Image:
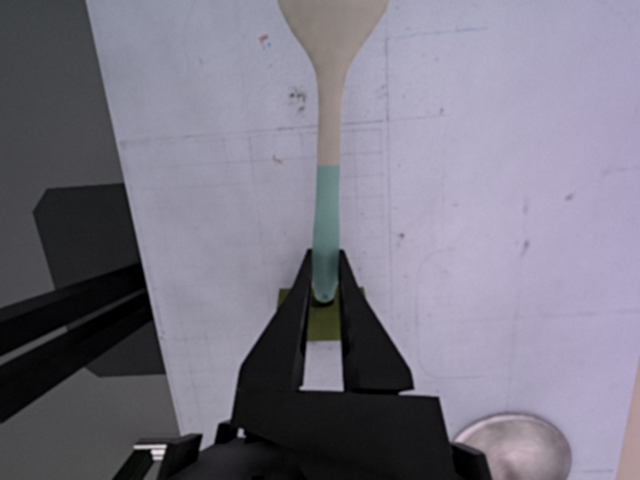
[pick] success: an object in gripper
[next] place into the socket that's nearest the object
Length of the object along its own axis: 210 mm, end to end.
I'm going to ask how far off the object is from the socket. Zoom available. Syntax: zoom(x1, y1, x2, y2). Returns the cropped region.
zoom(270, 230, 390, 350)
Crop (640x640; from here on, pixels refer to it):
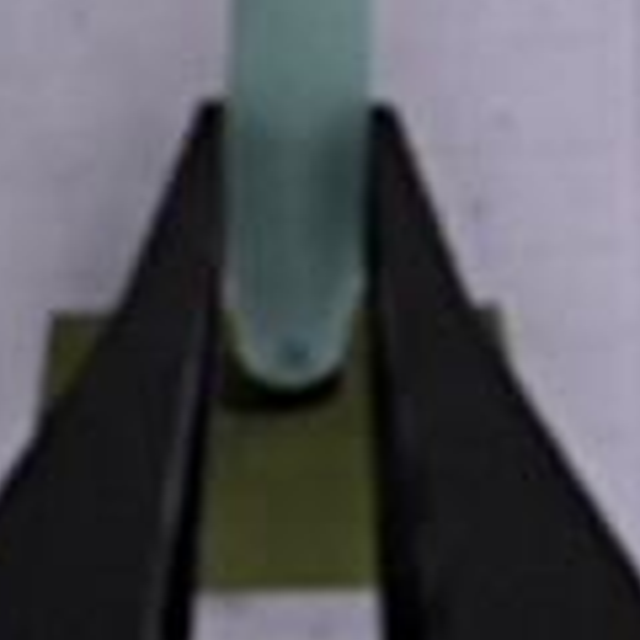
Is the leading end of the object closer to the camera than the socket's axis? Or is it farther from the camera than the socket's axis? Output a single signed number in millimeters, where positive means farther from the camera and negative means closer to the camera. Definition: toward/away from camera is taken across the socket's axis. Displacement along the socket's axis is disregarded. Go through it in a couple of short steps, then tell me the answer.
Leading end at (289, 378), socket at (267, 381)
Gap along the axis ≈ 6.8 mm
Pushed straight in, it lands at (288, 407)
Its miss has a component of 25.2 px closer to the camera
Scale that way ≈ 5.47 px/mm
Offset = 25.2 / 5.47 = 4.6 mm
Final answer: -4.6
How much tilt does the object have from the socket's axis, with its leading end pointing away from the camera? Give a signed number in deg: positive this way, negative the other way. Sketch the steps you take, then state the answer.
Leading end at (289, 378)
50 mm back along its center line: (297, 121)
If it were straight, that would be at (300, 114)
The difference has a component of 6.6 px closer to the camera
At about 5.28 px/mm, that's 6.6 / 5.28 = 1.2 mm
Its tail end leans asin(1.2 / 50) = 1° that way, so its leading end points farther from the camera
Final answer: +1
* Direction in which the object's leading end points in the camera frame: [-0.01, 0.79, 0.61]
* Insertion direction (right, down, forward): [-0.01, 0.81, 0.59]
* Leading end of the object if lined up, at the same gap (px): (268, 352)
